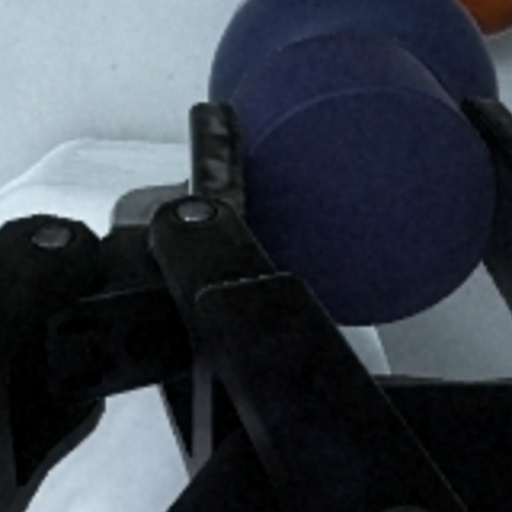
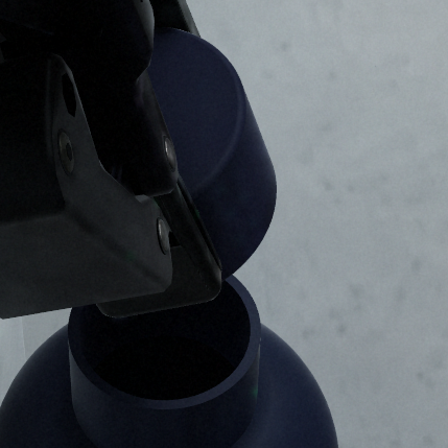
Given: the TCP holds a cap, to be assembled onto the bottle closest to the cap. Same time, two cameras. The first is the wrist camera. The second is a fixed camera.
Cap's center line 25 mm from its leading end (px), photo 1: x=360, y=205
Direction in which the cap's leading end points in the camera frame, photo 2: [0.21, 0.53, 0.82]
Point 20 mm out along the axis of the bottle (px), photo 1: x=387, y=139
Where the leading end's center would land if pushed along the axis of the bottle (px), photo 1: x=324, y=122
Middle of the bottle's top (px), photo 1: x=373, y=124
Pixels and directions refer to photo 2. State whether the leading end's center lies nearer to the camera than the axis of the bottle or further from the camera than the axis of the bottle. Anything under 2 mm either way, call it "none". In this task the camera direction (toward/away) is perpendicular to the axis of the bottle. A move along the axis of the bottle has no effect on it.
Further
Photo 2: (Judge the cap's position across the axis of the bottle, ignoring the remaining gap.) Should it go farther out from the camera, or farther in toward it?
Farther in toward the camera, 10.1 mm.
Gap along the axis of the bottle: 24.0 mm
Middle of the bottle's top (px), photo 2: x=164, y=328
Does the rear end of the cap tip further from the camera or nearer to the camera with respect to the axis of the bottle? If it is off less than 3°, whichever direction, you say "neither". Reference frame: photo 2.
Nearer
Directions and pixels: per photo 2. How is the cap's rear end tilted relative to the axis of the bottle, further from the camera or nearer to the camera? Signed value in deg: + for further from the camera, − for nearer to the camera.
-5
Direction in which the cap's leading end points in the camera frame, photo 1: [0.03, -0.30, 0.95]
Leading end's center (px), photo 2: x=164, y=206
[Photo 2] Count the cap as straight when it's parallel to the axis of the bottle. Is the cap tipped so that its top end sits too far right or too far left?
left
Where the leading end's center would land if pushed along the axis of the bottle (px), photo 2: x=164, y=285
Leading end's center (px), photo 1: x=334, y=141
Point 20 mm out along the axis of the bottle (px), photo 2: x=164, y=264
